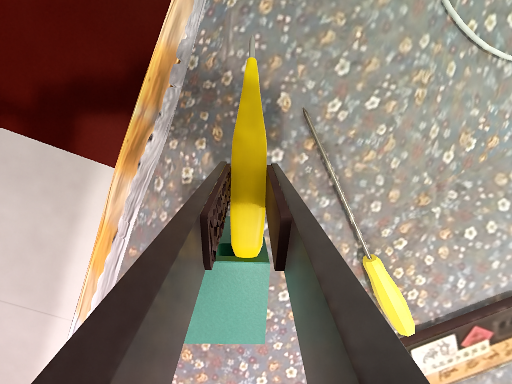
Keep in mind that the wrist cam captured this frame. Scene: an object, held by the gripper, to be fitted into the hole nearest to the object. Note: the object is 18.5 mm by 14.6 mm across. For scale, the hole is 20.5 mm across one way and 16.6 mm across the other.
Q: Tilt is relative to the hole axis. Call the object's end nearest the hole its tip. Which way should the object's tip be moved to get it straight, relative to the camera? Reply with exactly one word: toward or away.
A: away
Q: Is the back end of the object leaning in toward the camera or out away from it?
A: away
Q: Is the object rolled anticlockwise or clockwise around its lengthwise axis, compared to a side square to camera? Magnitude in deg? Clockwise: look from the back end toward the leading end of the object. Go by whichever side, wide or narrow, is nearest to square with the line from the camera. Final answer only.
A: Anticlockwise, 1.3 degrees
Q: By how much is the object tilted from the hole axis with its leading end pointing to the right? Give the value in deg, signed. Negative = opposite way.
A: 0.9
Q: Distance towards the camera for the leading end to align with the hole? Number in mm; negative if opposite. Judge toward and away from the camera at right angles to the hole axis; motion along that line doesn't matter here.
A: -9
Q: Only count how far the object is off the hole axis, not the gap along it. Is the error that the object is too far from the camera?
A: No
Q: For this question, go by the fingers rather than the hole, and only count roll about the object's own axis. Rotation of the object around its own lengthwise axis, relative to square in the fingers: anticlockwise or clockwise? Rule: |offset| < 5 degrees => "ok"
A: ok
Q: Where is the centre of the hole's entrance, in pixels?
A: (233, 249)
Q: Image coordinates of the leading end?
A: (246, 253)
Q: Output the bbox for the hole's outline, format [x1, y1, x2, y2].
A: [214, 242, 250, 256]
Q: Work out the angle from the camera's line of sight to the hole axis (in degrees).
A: 63.6 degrees
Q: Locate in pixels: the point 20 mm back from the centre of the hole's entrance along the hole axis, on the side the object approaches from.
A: (234, 217)
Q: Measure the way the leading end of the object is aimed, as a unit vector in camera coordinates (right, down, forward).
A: [-0.03, 0.99, 0.12]
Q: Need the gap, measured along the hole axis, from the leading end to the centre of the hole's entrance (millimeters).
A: 2 mm
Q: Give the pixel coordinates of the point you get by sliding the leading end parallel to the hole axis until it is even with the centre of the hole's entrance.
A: (246, 257)
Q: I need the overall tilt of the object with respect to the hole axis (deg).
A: 1.8 degrees
